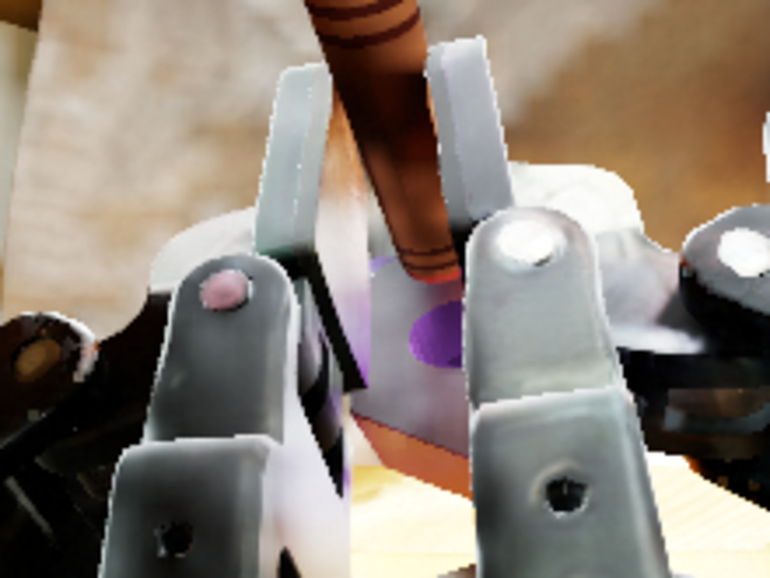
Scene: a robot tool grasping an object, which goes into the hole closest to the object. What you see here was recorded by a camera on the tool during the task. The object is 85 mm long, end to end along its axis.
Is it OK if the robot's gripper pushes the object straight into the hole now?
Not yet. Swing the object's rear end 4° farther from the camera, pivoting on its leading end. Move the object 12 mm closer to the camera. Then slide it straight in.
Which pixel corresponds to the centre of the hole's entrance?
x=461, y=333
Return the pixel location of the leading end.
x=440, y=265
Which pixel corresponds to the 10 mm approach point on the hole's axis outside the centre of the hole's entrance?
x=452, y=304
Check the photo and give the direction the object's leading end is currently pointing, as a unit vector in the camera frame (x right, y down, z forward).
[0.11, 0.53, 0.84]
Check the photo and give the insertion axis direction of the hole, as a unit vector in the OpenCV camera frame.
[0.13, 0.57, 0.81]
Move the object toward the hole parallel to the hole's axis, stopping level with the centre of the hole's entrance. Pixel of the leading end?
x=442, y=270
